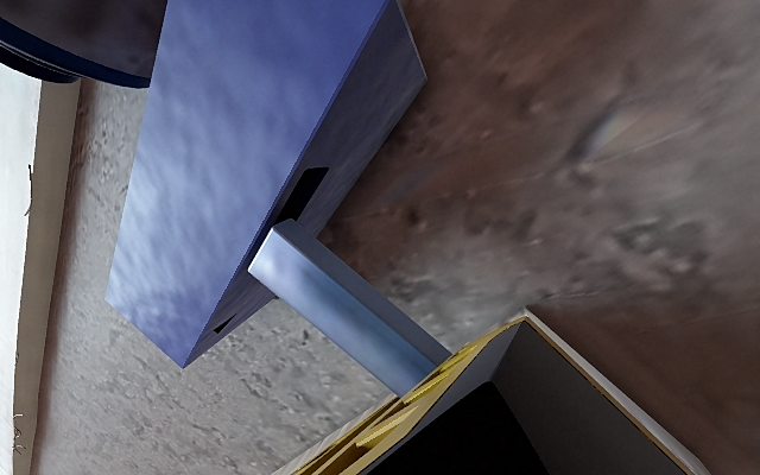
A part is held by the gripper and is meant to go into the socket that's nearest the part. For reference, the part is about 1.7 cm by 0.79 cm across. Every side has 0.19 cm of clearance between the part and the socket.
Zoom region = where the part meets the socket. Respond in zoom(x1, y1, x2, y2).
zoom(170, 120, 500, 450)
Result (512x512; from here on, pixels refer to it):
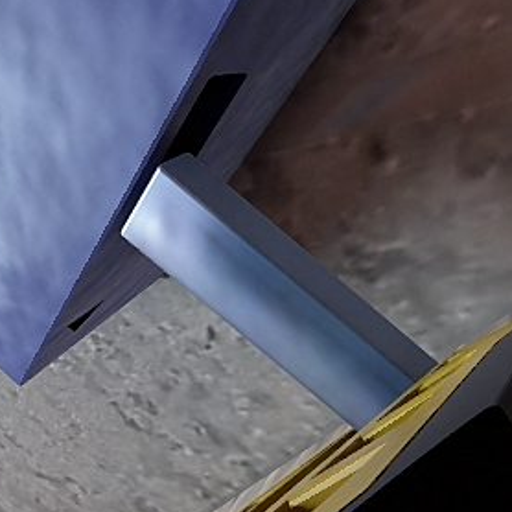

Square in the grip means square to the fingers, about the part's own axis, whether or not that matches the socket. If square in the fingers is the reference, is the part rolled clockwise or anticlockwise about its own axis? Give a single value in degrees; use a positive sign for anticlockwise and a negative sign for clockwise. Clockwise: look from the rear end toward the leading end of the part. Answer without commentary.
1

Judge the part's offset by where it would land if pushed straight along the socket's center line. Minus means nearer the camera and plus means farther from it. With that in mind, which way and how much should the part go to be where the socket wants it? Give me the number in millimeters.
-3.2 mm

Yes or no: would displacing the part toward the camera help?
Yes

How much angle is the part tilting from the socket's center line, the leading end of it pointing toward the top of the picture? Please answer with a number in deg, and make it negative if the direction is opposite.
-1

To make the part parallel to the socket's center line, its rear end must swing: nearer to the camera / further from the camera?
nearer

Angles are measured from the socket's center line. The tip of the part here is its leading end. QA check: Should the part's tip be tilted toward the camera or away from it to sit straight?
The tip should be tilted 2° away from the camera.

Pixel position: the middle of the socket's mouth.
(201, 124)

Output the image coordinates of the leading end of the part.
(152, 191)

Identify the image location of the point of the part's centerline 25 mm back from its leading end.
(267, 288)

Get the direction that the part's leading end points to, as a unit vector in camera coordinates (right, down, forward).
[-0.76, -0.65, -0.02]

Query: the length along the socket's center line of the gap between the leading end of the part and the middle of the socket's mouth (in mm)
1.2

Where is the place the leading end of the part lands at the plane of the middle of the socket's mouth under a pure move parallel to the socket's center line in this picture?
(147, 187)
